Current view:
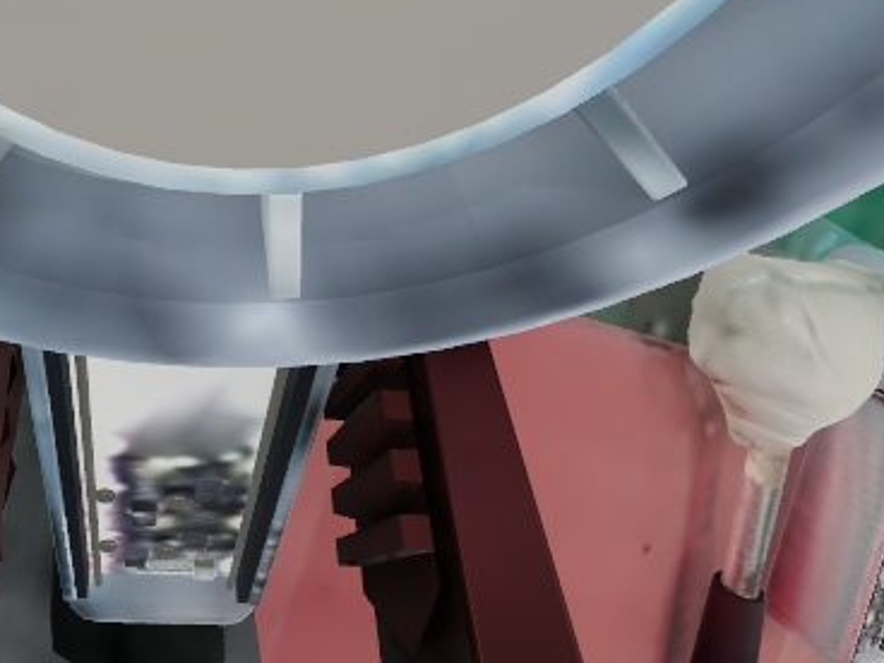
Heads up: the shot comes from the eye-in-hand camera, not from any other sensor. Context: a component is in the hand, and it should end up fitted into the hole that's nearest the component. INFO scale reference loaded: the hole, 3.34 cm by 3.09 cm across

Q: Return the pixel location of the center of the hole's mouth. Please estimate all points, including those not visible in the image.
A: (138, 546)
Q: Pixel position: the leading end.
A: (163, 507)
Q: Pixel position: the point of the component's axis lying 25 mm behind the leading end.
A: (168, 434)
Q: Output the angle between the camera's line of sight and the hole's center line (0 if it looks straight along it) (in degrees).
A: 35
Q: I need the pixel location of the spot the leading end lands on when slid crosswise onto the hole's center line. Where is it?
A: (161, 527)
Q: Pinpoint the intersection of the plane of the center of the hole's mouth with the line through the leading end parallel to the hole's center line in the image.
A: (141, 526)
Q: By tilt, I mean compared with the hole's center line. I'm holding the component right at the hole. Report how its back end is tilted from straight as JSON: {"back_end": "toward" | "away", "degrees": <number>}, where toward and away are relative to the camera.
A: {"back_end": "toward", "degrees": 23}
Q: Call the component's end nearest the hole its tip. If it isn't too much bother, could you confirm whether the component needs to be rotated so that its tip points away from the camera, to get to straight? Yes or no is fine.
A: No
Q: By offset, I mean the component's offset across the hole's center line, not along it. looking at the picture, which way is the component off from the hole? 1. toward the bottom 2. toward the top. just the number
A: 2
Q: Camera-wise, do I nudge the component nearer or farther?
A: nearer
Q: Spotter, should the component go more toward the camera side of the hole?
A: Yes
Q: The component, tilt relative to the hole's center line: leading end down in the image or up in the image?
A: Down
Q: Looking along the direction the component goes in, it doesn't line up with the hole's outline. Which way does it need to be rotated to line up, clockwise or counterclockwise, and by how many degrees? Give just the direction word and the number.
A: counterclockwise 6
